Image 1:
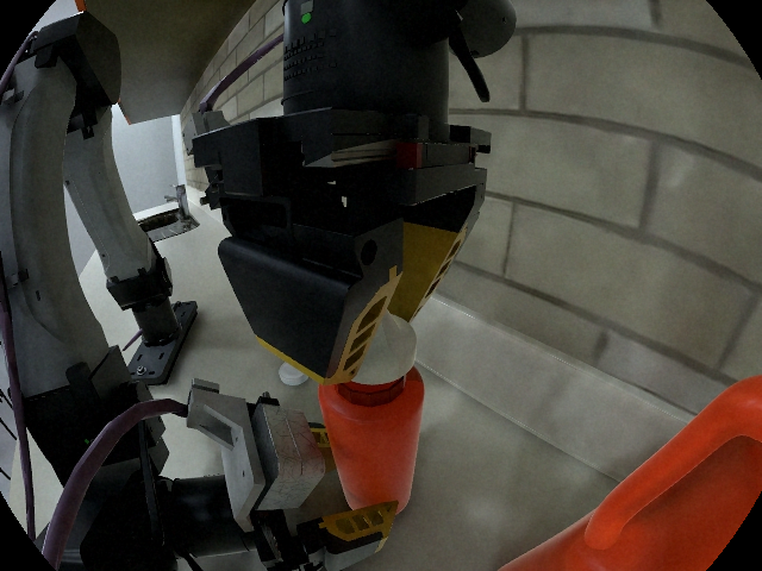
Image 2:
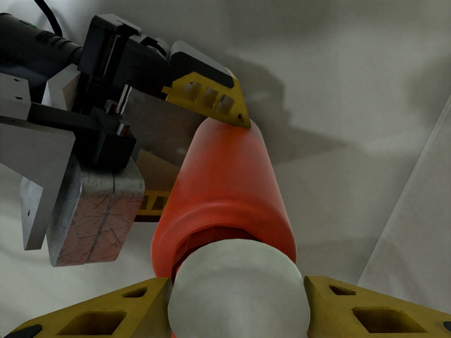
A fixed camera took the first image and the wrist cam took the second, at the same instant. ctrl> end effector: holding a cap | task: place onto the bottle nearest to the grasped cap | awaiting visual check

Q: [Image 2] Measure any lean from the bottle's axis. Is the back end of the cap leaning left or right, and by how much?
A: Left, 2°

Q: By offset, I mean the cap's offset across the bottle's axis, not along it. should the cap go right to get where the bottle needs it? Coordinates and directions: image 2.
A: no

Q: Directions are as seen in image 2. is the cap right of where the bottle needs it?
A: yes

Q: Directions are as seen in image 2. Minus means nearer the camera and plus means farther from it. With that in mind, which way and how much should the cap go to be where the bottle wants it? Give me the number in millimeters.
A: +2 mm

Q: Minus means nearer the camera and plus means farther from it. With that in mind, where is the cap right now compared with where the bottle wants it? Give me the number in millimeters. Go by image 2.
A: -2 mm

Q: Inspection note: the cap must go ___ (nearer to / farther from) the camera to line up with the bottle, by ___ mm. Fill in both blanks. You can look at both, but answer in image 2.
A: Farther from, 2 mm
